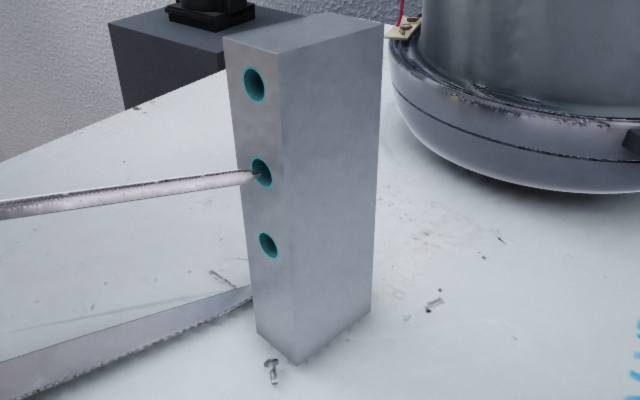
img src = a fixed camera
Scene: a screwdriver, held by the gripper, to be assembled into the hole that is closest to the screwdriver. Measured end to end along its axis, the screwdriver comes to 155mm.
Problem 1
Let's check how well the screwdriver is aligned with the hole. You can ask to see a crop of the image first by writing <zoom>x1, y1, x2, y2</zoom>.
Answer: <zoom>180, 120, 310, 250</zoom>
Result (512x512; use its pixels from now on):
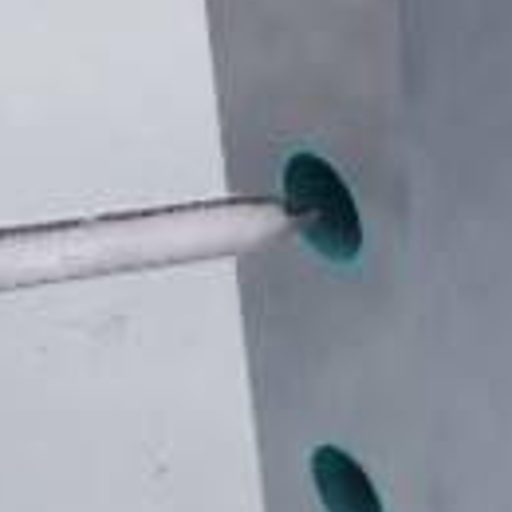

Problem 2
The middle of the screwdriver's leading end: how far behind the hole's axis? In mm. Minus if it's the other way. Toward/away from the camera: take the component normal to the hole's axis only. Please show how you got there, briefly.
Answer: Leading end at x=314, y=213, hole at x=322, y=208
Gap along the axis ≈ 2.1 mm
Pushed straight in, it lands at x=338, y=203
Its miss has a component of 17.0 px toward the viewer
Scale that way ≈ 7.36 px/mm
Offset = 17.0 / 7.36 = 2.3 mm
So: -2.3

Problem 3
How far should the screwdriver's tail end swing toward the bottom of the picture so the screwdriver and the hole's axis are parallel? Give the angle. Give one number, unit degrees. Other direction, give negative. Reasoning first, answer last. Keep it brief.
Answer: Leading end at x=314, y=213
10 mm back along its center line: x=186, y=230
If it were straight, that would be at x=196, y=266
The difference has a component of 37.1 px toward the top of the picture
At about 15.09 px/mm, that's 37.1 / 15.09 = 2.5 mm
Its tail end leans asin(2.5 / 10) = 14° that way, so its leading end points toward the bottom of the picture
So: 14
